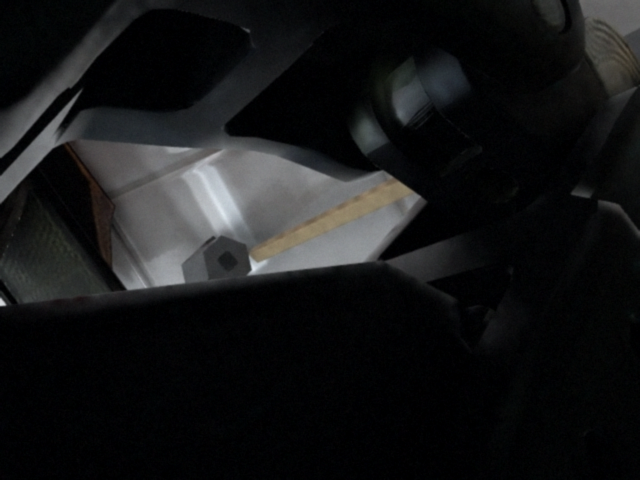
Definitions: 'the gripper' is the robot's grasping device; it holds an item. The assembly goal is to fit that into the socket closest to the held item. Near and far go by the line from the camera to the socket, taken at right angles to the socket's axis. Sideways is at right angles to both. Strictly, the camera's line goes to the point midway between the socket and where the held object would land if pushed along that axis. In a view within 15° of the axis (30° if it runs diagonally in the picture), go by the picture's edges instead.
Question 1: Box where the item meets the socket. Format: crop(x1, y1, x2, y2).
crop(190, 180, 330, 320)
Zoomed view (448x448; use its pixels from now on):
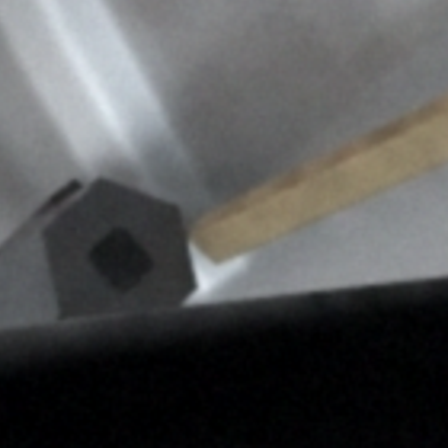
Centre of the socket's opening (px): [121, 259]
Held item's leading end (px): [211, 239]
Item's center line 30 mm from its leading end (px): [378, 160]
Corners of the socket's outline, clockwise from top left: [84, 254], [120, 222], [157, 265], [122, 297]
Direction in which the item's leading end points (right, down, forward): [-0.57, 0.25, 0.78]
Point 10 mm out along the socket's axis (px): [155, 243]
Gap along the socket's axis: 0.18 cm
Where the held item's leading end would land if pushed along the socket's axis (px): [205, 242]

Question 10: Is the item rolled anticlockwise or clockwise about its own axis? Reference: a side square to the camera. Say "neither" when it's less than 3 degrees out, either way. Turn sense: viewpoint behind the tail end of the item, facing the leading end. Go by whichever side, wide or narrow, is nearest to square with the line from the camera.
Anticlockwise

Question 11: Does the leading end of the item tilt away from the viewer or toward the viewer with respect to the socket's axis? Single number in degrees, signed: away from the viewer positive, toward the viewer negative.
-9

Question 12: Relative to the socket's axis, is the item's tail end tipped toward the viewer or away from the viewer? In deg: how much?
Away, 9 degrees

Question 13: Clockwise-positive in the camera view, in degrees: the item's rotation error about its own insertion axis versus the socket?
-9°

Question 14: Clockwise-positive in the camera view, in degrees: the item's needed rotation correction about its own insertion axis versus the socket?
9°

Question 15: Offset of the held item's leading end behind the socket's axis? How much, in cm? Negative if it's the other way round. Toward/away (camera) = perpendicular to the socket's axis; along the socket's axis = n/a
+0.89
